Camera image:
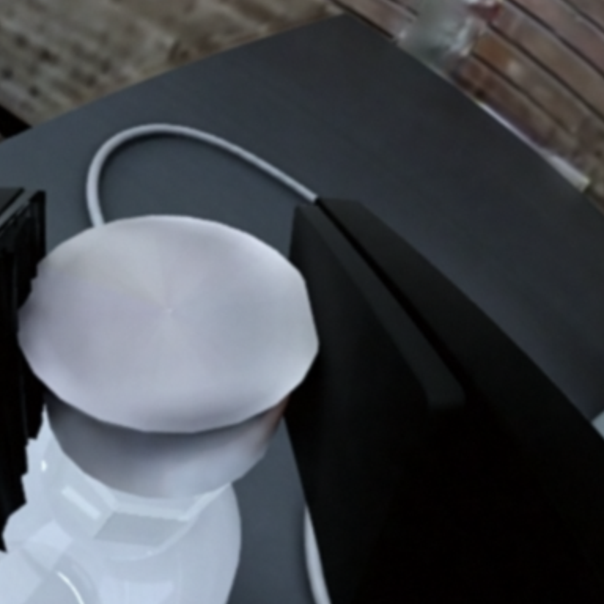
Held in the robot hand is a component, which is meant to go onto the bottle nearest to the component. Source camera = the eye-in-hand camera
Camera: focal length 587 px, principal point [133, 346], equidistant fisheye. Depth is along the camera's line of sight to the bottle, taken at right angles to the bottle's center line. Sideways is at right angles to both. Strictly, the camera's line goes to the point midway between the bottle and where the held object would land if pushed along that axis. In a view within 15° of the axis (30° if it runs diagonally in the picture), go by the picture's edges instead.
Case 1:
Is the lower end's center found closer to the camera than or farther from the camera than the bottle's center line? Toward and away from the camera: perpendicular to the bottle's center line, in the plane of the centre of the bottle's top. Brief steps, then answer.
Lower end at [163, 393], bottle at [154, 432]
Gap along the axis ≈ 5.7 mm
Pushed straight on, it lands at [151, 413]
Its miss has a component of 14.6 px farther from the camera
Scale that way ≈ 6.02 px/mm
Offset = 14.6 / 6.02 = 2.4 mm
Answer: farther
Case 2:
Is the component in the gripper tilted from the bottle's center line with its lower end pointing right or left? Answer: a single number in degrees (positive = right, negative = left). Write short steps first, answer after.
Lower end at [163, 393]
10 mm back along its center line: [166, 343]
If it were straight, that would be at [189, 352]
The difference has a component of 24.3 px left
At about 8.31 px/mm, that's 24.3 / 8.31 = 2.9 mm
Its rear end leans asin(2.9 / 10) = 17° that way, so its lower end points right
Answer: 17
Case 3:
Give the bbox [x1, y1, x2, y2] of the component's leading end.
[45, 311, 280, 499]
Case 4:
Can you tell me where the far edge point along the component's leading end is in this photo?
[211, 320]
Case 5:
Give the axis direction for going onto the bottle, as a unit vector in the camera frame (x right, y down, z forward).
[-0.27, 0.56, 0.79]
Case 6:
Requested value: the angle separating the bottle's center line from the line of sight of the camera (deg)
32
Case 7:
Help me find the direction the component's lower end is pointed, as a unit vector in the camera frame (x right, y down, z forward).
[0.00, 0.67, 0.74]
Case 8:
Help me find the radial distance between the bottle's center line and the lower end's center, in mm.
3.1
